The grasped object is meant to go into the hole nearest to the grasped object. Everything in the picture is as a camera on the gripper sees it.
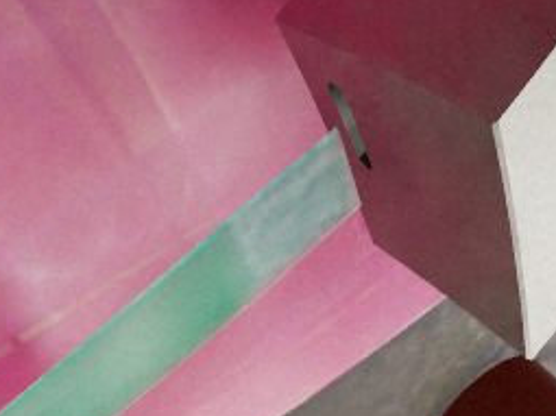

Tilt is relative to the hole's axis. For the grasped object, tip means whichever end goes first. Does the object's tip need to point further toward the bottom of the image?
No

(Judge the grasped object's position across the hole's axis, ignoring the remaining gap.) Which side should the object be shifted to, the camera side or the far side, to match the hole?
The far side, 4.6 mm.

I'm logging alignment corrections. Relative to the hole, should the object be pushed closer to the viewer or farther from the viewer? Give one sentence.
It should be pushed farther from the viewer.

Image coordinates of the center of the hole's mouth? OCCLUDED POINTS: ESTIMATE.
(352, 128)

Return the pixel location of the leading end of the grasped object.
(349, 168)

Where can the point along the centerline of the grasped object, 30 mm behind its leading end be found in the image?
(183, 319)

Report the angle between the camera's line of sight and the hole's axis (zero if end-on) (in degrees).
68°

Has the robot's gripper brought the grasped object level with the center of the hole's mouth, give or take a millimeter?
no

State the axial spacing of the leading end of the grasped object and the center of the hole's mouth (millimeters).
6.2 mm

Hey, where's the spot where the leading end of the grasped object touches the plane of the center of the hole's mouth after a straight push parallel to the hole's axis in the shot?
(378, 136)

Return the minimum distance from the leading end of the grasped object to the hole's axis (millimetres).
5.6 mm
